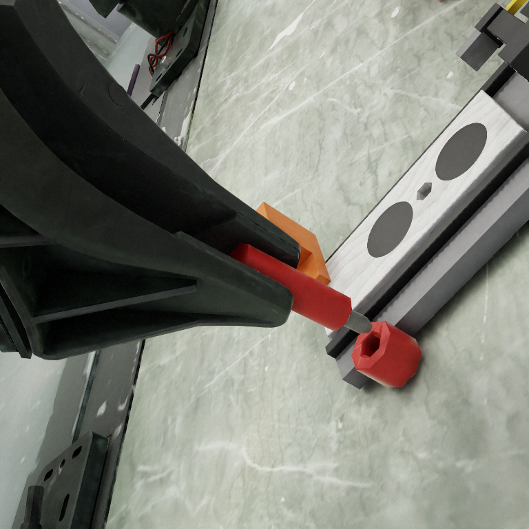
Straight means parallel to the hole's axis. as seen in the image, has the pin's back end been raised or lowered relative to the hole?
it's been lowered.
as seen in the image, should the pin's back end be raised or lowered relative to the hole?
it should be raised.
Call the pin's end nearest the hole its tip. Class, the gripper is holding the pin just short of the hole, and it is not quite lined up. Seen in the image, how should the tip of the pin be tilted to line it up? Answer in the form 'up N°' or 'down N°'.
down 3°
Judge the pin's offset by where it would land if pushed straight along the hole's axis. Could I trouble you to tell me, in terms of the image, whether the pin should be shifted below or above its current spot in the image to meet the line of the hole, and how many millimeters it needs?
Below, 4.6 mm
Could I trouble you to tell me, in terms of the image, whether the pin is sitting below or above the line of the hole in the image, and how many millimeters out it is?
Above, 4.6 mm
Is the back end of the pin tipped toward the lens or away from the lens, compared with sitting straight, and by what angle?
Toward the lens, 3°
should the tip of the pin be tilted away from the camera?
no
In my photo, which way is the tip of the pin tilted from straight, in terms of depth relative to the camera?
Away from the camera
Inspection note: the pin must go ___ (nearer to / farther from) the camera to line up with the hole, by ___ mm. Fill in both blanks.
Farther from, 2.5 mm
